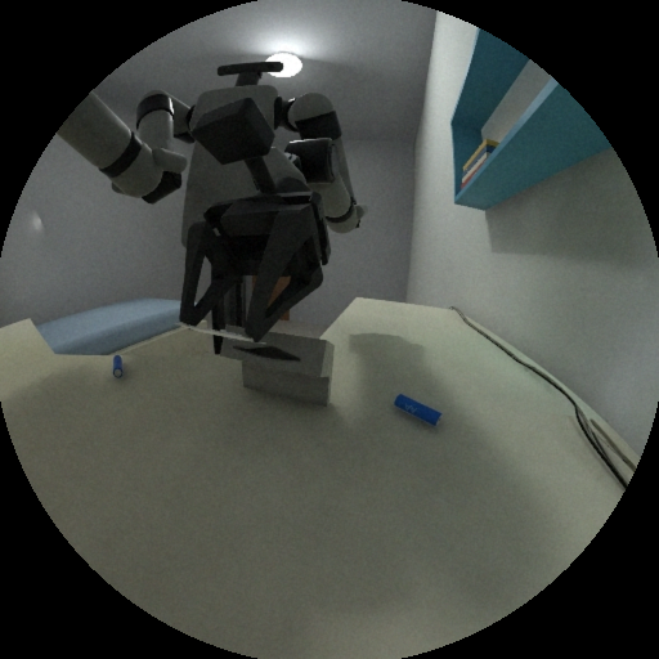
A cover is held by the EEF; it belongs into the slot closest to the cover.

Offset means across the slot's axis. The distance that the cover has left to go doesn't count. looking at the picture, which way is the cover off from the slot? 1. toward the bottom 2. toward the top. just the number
2
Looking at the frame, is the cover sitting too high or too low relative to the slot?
Too high
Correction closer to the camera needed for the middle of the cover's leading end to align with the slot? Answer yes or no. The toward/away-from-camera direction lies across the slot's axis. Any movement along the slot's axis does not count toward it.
Yes
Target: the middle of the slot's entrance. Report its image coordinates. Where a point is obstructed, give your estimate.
x=264, y=350
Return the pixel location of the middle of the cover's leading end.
x=234, y=337
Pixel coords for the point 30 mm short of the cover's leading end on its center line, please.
x=209, y=329
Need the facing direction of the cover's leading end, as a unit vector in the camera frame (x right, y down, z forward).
[0.17, 0.19, 0.97]
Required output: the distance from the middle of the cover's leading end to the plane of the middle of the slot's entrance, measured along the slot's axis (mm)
29 mm
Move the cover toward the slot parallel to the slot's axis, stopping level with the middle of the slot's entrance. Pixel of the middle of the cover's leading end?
x=253, y=342
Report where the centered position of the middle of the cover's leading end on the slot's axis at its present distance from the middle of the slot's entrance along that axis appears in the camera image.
x=246, y=346
